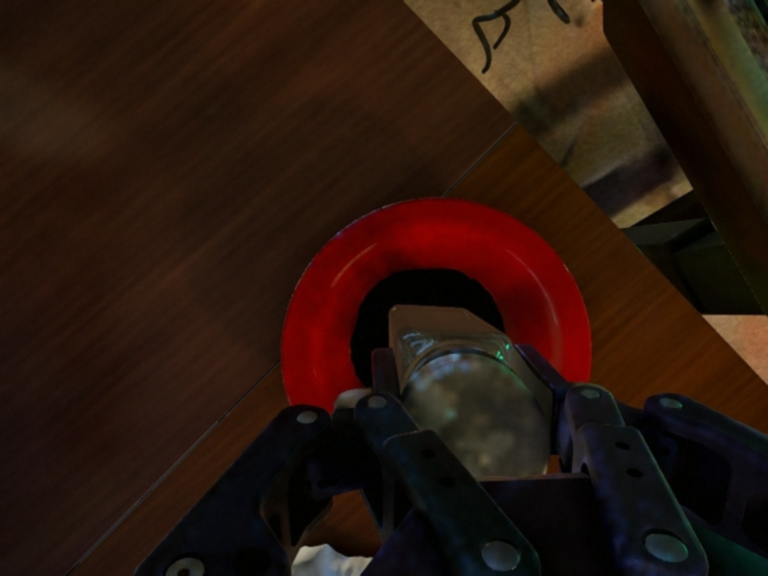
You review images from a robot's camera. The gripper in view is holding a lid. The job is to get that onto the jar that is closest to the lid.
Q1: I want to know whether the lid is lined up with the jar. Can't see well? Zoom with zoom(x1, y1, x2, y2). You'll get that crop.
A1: zoom(330, 260, 630, 560)
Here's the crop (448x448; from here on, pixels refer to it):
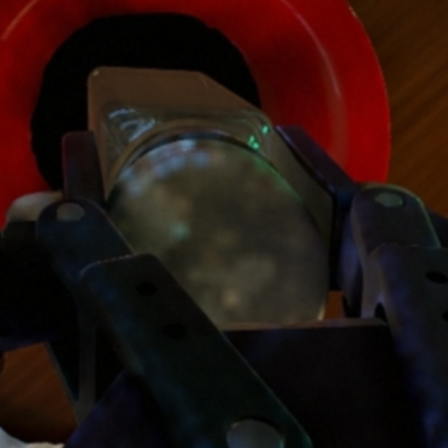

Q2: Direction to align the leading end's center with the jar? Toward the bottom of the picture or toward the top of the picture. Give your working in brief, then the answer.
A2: Leading end at [206, 252], jar at [206, 232]
Gap along the axis ≈ 1.6 mm
Pushed straight on, it lands at [205, 249]
Its miss has a component of 16.6 px toward the bottom of the picture
Scale that way ≈ 4.68 px/mm
Offset = 16.6 / 4.68 = 3.5 mm
Answer: up

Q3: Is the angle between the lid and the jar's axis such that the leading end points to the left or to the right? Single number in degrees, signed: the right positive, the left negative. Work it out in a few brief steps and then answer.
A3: Leading end at [206, 252]
10 mm back along its center line: [218, 266]
If it were straight, that would be at [218, 269]
The difference has a component of 0.2 px to the left
At about 5.11 px/mm, that's 0.2 / 5.11 = 0.0 mm
Its back end leans asin(0.0 / 10) = 0° that way
Answer: 0

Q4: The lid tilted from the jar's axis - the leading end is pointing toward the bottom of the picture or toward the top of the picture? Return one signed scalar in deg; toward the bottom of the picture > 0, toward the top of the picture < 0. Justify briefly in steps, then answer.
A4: Leading end at [206, 252]
10 mm back along its center line: [218, 266]
If it were straight, that would be at [218, 269]
The difference has a component of 3.4 px toward the top of the picture
At about 5.08 px/mm, that's 3.4 / 5.08 = 0.7 mm
Its back end leans asin(0.7 / 10) = 4° that way, so its leading end points toward the bottom of the picture
Answer: 4
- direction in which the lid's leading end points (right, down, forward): [-0.03, 0.03, 1.00]
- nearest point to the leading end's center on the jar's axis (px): [208, 235]
